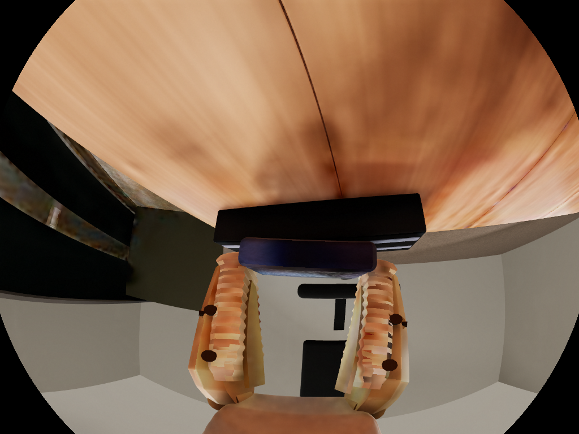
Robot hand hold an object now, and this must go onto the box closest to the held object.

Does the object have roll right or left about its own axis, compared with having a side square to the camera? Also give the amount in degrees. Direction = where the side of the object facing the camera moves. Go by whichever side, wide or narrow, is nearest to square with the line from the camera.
1° left

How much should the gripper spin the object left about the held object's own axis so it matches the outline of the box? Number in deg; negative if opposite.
12

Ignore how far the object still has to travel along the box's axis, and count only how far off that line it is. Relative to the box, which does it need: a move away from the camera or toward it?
away

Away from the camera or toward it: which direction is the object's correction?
Away from the camera.

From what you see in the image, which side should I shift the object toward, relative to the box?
The right

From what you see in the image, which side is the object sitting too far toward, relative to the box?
The left
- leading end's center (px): [308, 248]
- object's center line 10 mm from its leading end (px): [307, 263]
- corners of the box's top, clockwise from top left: [212, 242], [427, 232], [409, 250], [243, 255]
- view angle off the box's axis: 77°
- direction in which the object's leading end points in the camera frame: [0.07, -0.93, 0.35]
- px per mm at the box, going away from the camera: 0.3
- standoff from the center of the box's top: 6 mm
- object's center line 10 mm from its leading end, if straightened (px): [308, 263]
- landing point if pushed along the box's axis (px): [308, 240]
